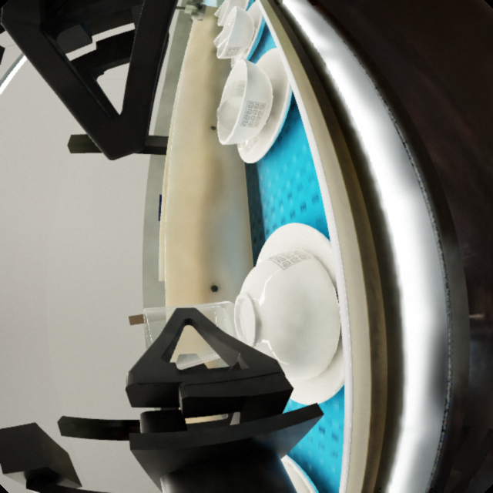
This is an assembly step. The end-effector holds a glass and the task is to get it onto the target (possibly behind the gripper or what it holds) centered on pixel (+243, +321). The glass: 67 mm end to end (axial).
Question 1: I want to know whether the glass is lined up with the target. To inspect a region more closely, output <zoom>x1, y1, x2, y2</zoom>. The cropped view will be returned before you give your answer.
<zoom>130, 230, 280, 380</zoom>
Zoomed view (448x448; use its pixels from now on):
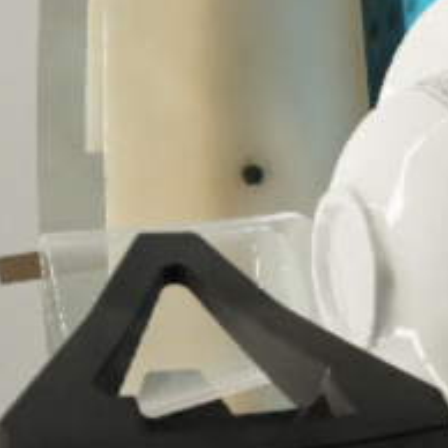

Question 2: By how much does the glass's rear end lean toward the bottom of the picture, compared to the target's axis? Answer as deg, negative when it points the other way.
6.7

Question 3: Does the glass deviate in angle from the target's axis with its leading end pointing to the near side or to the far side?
Far side

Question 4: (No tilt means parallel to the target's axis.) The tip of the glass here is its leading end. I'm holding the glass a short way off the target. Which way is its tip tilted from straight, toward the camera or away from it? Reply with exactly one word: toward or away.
away
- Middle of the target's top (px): [338, 272]
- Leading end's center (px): [312, 286]
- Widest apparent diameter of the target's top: 170 px
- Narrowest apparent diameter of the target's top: 61 px
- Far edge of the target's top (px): [311, 276]
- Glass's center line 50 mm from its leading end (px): [126, 324]
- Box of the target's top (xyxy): [310, 188, 373, 357]
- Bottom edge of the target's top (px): [348, 358]
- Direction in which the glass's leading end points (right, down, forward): [0.86, -0.06, 0.50]
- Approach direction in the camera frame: [0.93, 0.01, 0.37]
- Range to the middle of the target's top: 18.9 cm
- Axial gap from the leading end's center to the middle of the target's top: 6.9 mm
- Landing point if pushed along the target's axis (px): [337, 283]
